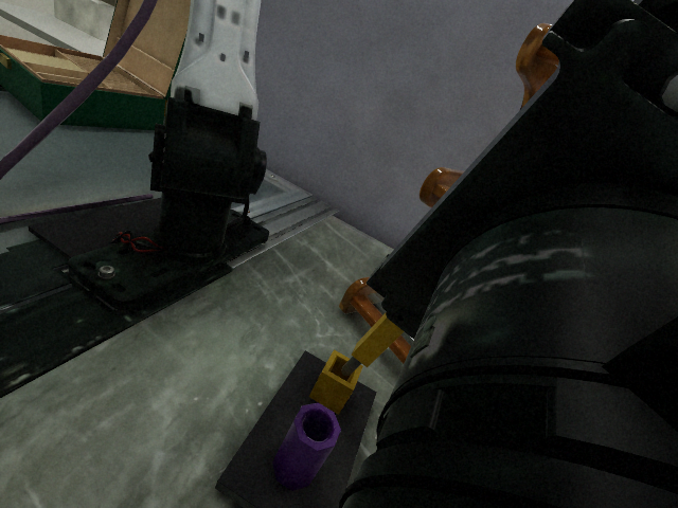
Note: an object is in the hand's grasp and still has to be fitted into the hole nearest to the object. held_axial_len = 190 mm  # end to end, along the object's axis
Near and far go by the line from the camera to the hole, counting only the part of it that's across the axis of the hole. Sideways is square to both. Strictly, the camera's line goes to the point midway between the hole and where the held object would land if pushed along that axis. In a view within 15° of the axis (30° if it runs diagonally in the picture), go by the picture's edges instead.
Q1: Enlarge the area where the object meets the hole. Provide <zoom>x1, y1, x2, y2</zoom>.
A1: <zoom>280, 320, 390, 430</zoom>
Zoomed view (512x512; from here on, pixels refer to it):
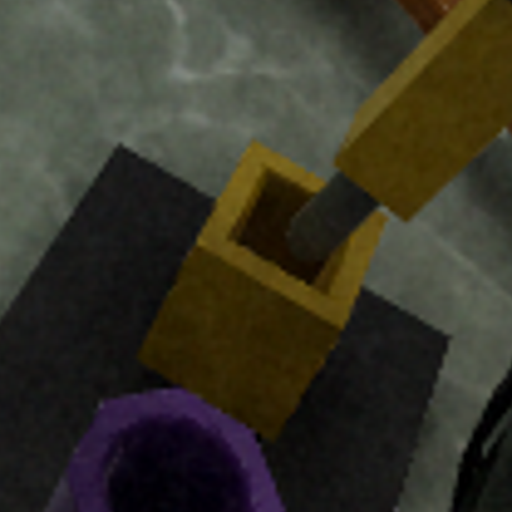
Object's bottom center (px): (301, 247)
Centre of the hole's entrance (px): (295, 228)
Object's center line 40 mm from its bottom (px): (450, 94)
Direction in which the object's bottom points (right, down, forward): [-0.54, 0.71, 0.45]
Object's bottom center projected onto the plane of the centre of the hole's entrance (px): (296, 256)
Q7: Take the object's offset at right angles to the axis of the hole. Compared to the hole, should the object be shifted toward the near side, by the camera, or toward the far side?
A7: Toward the far side, 4.8 mm.
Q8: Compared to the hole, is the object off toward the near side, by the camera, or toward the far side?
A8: Toward the near side, 4.8 mm.
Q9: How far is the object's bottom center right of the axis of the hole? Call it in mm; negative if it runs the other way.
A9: 2.2
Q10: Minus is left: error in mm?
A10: 2.2 mm
